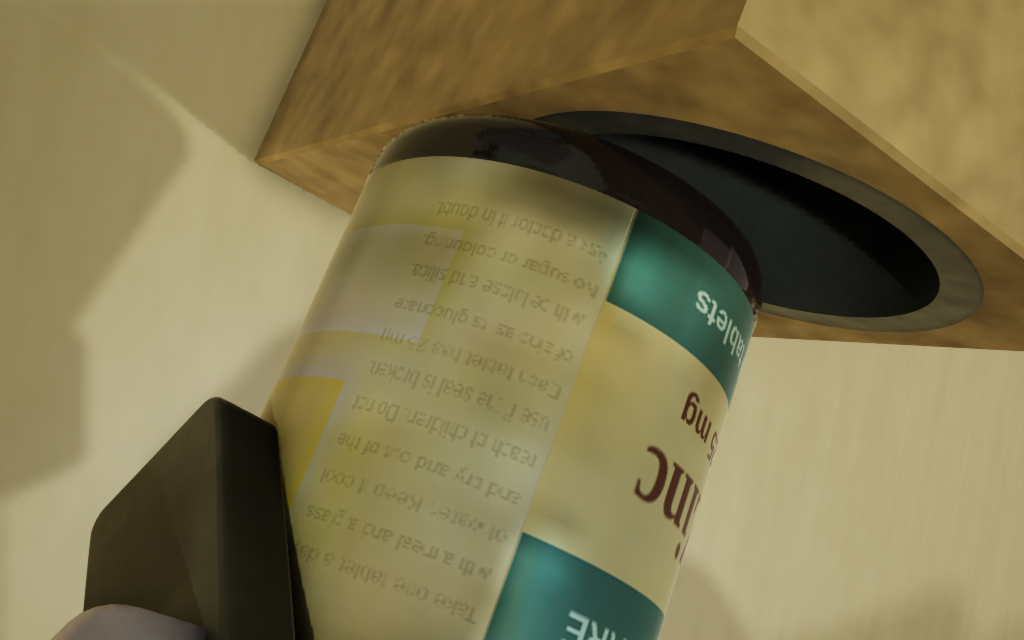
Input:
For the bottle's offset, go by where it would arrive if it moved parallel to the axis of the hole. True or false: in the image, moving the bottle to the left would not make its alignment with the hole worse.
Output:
False
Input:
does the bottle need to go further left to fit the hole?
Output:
no
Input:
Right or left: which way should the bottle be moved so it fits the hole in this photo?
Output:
right
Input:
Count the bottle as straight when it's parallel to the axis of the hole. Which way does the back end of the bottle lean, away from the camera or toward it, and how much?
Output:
Toward the camera, 7.9 degrees.
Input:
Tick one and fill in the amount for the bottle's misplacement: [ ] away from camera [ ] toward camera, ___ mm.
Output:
Toward camera, 1 mm
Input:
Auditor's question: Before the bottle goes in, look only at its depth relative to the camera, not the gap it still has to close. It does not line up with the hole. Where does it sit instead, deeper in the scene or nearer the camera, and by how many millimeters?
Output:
Nearer the camera, 1 mm
